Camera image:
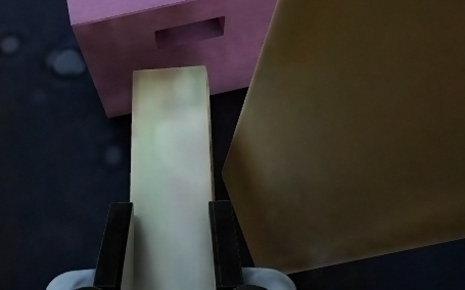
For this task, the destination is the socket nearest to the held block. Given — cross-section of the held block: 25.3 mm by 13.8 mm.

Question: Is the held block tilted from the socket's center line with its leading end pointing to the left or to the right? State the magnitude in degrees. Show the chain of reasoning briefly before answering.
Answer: Leading end at [171, 75]
50 mm back along its center line: [173, 222]
If it were straight, that would be at [207, 218]
The difference has a component of 33.6 px to the left
At about 3.23 px/mm, that's 33.6 / 3.23 = 10.4 mm
Its rear end leans asin(10.4 / 50) = 12° that way, so its leading end points to the right
Answer: right, 12°

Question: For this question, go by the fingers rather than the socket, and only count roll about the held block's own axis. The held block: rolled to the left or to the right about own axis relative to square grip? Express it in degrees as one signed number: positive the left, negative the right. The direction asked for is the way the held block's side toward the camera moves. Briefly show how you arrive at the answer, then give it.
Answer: Across its leading end, its midline runs from [136, 78] to [207, 73]
Square in the fingers, that would run from [135, 76] to [207, 75]
So it's rolled about 6° to the left
Answer: 6

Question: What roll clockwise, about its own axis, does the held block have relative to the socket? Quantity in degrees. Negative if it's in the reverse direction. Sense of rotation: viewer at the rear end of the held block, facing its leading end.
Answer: -5
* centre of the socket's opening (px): [190, 33]
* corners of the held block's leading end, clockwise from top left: [132, 70], [205, 64], [208, 81], [139, 86]
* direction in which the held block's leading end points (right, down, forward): [0.00, -0.88, 0.48]
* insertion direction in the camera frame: [-0.21, -0.85, 0.48]
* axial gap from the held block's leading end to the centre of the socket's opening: 15.1 mm
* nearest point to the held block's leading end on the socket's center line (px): [200, 69]
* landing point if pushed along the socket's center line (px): [162, 39]
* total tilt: 12°
